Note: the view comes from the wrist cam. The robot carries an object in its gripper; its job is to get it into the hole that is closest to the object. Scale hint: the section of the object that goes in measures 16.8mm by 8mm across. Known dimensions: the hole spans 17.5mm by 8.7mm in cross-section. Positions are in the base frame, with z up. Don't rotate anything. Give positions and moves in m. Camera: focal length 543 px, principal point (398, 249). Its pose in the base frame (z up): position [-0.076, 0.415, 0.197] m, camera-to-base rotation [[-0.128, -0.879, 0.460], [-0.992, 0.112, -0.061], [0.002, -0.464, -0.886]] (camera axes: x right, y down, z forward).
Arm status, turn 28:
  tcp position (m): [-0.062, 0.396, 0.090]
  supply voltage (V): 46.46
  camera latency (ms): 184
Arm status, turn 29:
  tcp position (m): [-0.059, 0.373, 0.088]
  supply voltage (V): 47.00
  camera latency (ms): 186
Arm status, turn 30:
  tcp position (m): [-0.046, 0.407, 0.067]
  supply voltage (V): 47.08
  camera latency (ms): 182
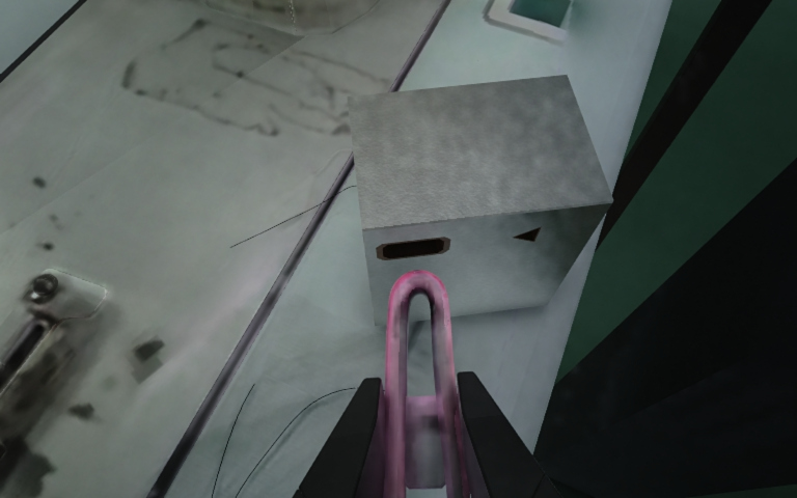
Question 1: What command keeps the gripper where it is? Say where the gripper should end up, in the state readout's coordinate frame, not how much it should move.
[-0.046, 0.407, 0.067]
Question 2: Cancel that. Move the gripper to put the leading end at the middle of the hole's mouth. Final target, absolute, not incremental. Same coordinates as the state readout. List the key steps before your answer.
Now at [-0.046, 0.407, 0.067]
Move by [0.009, 0.000, -0.002]
x: -0.046 + 0.009 = -0.037
y: 0.407 + 0.000 = 0.407
z: 0.067 - 0.002 = 0.065
Answer: [-0.037, 0.407, 0.065]
